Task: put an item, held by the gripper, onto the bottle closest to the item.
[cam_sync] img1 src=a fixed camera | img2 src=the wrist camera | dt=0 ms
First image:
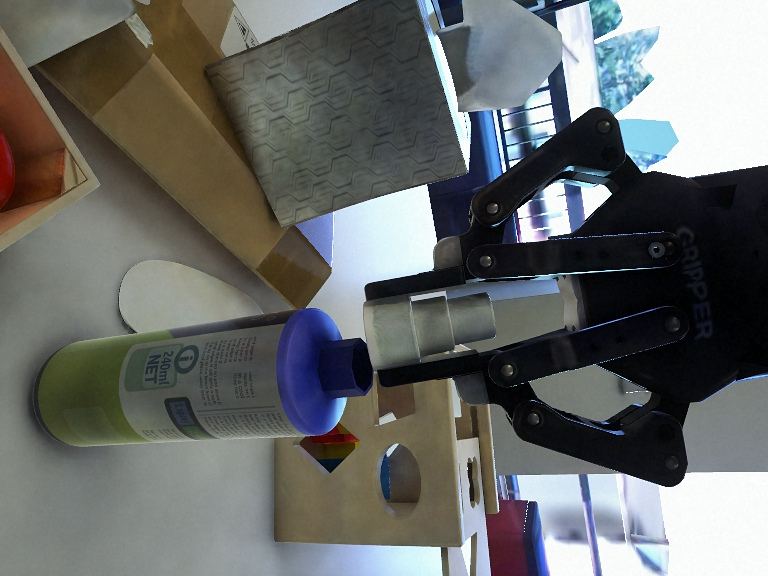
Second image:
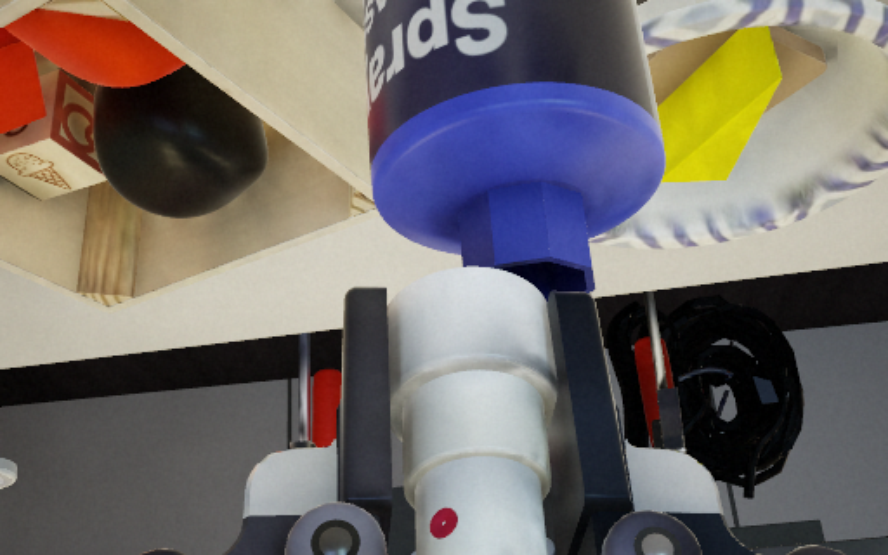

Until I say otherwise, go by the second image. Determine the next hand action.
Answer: Swing the item's back end 16° further from the camera, pivoting on its leading end. Shift the item 11.1 mm to the right. Then slide it straight on.

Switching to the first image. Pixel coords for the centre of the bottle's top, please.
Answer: (362, 366)

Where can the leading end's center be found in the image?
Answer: (369, 337)

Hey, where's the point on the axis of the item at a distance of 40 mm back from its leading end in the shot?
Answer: (473, 319)

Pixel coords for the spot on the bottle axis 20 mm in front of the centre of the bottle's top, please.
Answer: (411, 361)

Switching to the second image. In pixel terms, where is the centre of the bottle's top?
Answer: (531, 288)

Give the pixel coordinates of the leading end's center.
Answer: (466, 323)

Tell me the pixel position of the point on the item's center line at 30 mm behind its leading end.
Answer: (479, 485)

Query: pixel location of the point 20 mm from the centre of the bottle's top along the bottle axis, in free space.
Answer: (544, 404)

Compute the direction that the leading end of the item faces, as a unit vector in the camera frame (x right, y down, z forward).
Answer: [-0.05, -0.74, 0.68]

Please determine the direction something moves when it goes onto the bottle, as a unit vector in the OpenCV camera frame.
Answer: [-0.07, -0.89, 0.45]

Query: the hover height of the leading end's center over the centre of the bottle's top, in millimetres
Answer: 5.2 mm

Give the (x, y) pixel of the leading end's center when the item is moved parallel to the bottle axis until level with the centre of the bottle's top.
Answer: (463, 294)

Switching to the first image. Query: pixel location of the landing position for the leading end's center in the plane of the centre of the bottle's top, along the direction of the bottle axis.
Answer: (357, 338)

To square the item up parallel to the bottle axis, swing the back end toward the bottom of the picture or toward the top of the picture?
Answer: down

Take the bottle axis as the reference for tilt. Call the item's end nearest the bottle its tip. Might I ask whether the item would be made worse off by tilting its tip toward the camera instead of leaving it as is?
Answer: Yes
